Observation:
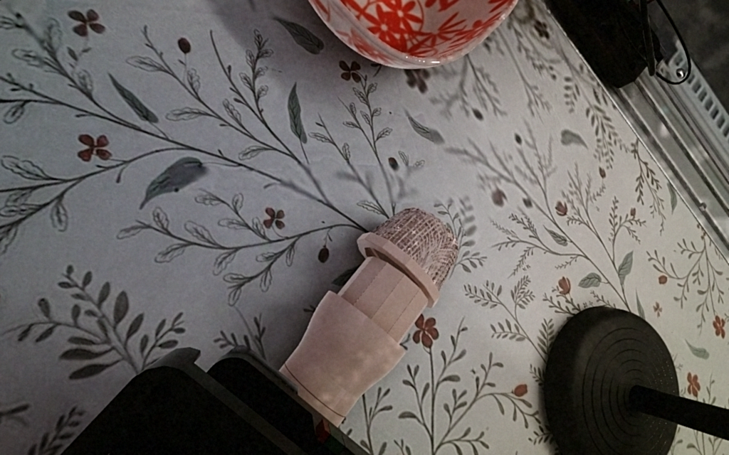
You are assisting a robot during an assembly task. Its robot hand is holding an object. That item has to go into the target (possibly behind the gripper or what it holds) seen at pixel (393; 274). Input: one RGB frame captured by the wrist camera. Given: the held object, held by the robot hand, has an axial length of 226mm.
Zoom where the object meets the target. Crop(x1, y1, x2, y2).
crop(260, 210, 490, 440)
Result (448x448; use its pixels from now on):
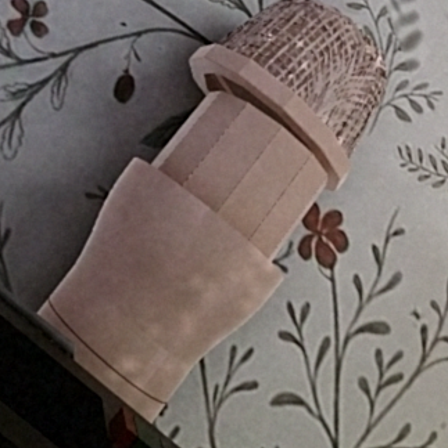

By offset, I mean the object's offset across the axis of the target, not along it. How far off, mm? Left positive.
-3 mm

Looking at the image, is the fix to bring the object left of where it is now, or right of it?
The fix is to bring it left.

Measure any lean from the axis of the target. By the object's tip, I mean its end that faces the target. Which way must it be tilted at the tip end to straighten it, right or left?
right

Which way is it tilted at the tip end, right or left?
left

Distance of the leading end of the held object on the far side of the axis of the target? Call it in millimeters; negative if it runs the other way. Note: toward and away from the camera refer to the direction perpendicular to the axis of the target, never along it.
-5

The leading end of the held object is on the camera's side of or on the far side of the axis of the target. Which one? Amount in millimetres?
camera's side, 5 mm

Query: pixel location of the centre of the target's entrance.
(260, 125)

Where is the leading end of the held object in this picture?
(267, 138)

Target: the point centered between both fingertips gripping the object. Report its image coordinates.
(36, 421)

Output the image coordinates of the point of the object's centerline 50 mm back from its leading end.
(139, 305)

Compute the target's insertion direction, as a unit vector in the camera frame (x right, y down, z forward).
[0.67, -0.69, 0.28]

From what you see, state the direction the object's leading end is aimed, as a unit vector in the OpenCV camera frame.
[0.62, -0.73, 0.29]

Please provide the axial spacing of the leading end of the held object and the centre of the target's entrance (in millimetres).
3 mm

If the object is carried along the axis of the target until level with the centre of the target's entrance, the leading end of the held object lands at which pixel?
(273, 130)
